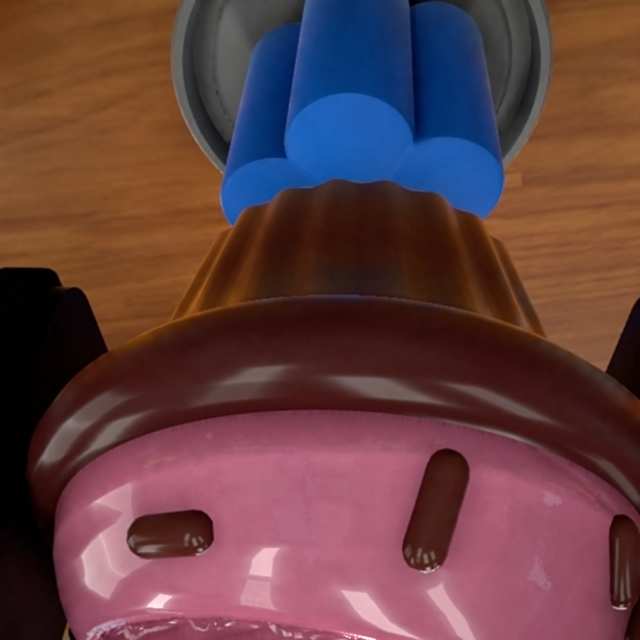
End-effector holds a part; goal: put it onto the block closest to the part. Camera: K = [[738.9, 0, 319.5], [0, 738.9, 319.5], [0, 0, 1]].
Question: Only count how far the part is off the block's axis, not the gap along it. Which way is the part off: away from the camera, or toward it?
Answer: toward
